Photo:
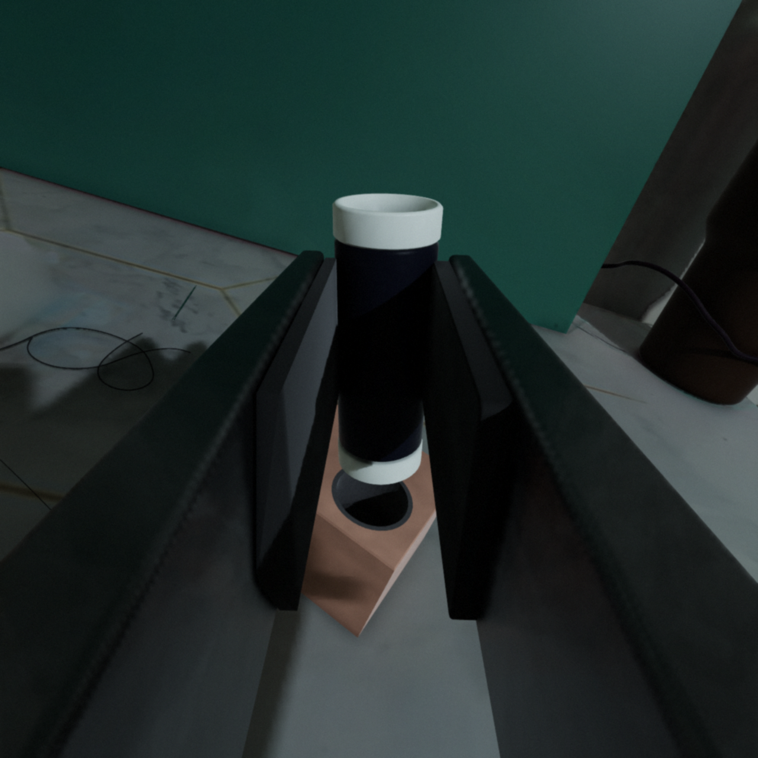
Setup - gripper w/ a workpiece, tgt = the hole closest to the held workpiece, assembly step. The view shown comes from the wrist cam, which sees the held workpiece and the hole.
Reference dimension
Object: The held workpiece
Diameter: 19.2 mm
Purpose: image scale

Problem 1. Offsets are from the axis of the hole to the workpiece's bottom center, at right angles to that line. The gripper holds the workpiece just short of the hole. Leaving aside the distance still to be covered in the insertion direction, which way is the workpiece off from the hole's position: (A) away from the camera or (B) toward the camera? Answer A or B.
B
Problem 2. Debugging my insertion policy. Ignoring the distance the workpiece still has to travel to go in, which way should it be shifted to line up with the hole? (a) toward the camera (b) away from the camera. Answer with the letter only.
b
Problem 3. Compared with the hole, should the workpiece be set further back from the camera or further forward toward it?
Further back
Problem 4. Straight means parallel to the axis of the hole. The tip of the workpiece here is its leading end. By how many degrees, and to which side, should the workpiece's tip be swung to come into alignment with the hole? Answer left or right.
16 degrees, left
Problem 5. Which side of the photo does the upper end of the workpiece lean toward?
The left.
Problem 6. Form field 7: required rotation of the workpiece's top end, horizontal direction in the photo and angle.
Right, 16°
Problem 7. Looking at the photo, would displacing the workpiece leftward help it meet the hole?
No
